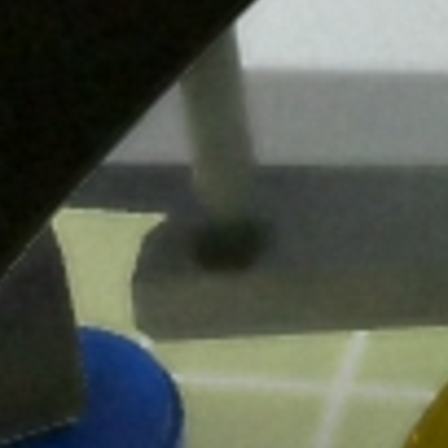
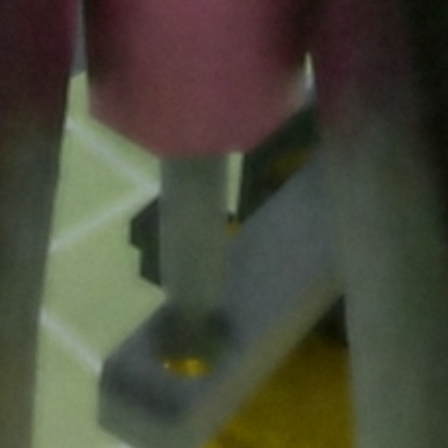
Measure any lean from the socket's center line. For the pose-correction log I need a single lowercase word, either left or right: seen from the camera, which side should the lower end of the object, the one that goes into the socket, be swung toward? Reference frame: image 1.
left
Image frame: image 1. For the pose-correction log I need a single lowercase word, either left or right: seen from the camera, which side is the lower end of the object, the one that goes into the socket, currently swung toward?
right
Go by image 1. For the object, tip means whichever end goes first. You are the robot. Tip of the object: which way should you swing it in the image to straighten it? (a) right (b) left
b
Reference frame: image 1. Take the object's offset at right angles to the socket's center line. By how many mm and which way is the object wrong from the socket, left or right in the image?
1 mm right
